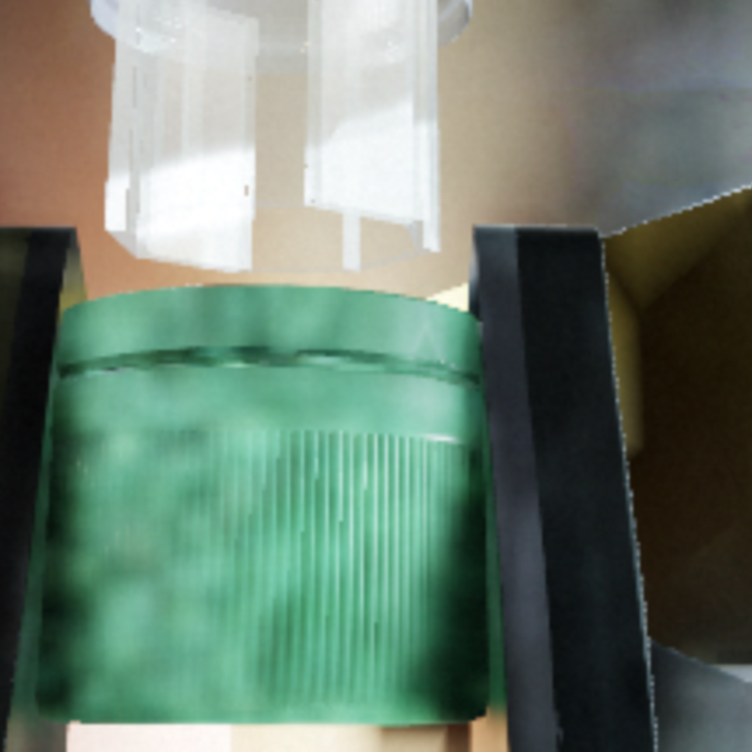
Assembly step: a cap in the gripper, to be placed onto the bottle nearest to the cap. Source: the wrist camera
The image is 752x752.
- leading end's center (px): (269, 326)
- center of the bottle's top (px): (276, 240)
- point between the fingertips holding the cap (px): (272, 305)
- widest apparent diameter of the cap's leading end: 429 px
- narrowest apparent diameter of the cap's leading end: 80 px
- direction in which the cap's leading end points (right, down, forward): [0.00, -0.92, 0.39]
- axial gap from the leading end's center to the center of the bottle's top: 0.0057 m
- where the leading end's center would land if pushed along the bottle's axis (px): (272, 230)
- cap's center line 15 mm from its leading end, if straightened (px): (262, 601)
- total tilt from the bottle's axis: 0°
